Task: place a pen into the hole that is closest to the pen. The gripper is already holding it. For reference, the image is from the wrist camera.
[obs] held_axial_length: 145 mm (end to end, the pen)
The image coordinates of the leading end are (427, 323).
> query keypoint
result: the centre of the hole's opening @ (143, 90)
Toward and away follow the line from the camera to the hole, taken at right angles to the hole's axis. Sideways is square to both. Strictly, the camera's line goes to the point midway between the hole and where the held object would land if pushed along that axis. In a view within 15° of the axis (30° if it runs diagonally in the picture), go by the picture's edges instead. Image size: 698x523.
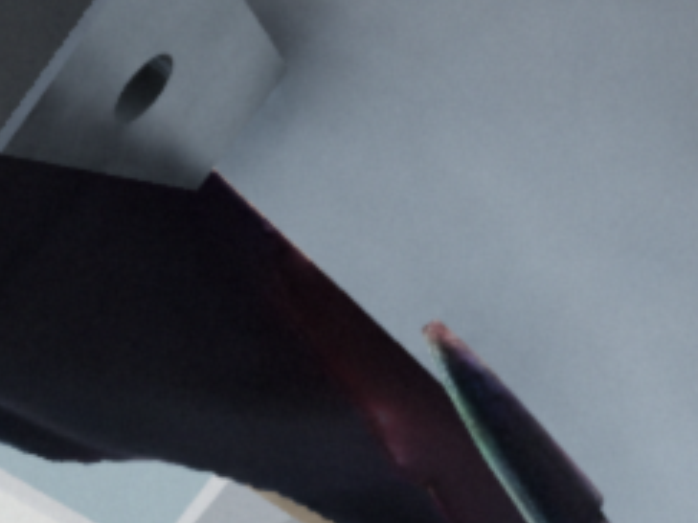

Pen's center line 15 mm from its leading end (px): (507, 429)
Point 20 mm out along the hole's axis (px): (327, 249)
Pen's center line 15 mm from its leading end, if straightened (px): (524, 409)
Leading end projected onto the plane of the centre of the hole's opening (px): (155, 84)

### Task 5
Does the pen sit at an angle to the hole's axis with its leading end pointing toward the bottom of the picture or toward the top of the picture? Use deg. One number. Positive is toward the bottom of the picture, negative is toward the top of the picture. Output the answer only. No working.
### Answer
-12

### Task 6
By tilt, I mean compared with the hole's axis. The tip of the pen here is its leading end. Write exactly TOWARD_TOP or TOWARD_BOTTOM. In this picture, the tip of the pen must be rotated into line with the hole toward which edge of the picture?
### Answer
TOWARD_BOTTOM

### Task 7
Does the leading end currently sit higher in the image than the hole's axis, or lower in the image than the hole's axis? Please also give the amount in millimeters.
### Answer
1.1 mm higher

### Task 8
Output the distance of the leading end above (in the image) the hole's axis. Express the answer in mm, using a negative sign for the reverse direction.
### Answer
1.1
